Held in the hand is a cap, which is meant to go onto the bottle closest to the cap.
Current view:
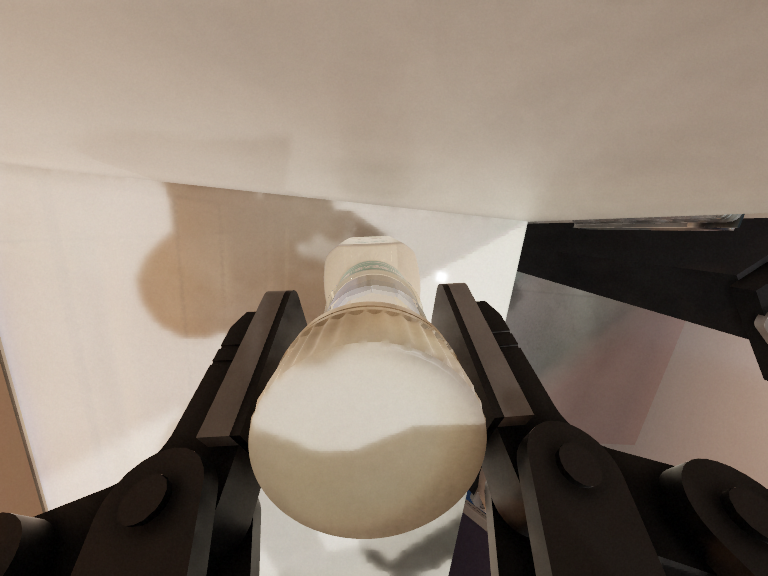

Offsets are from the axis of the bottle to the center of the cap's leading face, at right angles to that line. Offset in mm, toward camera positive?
1.7 mm
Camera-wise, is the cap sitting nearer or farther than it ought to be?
nearer
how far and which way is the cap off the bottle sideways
1.7 mm left
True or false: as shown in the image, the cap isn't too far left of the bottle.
False
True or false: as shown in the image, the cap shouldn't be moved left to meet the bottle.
True
